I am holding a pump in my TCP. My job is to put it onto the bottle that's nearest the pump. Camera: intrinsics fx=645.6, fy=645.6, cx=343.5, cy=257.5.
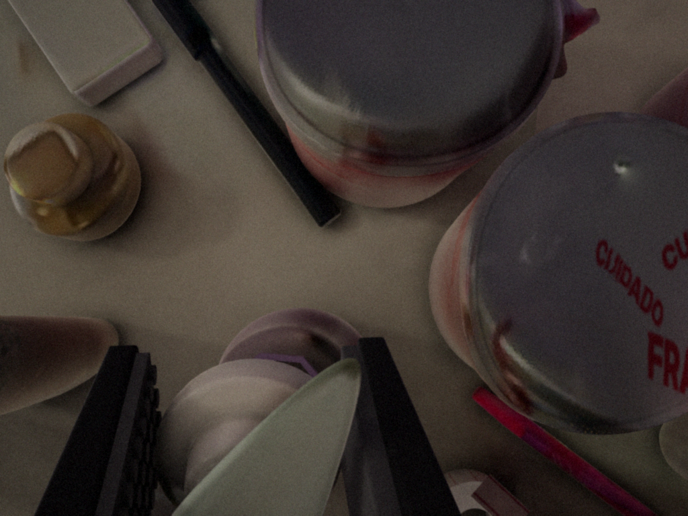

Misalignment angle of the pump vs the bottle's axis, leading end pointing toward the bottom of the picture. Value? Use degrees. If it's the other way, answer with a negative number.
-22

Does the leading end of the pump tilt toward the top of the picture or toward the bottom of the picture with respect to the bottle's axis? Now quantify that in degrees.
up, 22°

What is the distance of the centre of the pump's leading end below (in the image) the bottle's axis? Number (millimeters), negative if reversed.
-0.2

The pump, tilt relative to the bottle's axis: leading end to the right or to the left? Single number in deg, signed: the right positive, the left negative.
-5

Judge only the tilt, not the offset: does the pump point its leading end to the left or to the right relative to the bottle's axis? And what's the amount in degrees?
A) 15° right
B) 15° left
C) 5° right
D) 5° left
D
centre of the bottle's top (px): (276, 409)
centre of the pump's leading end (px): (254, 436)
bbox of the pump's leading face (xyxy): [164, 355, 343, 511]
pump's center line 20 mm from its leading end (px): (248, 512)
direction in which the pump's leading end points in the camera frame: [-0.09, -0.29, 0.95]

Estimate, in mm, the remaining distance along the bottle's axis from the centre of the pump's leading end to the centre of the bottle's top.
Unclear when looking along the axis: roughly 27 to 44 mm. A look from the side would settle it.
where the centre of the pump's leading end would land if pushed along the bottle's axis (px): (275, 408)
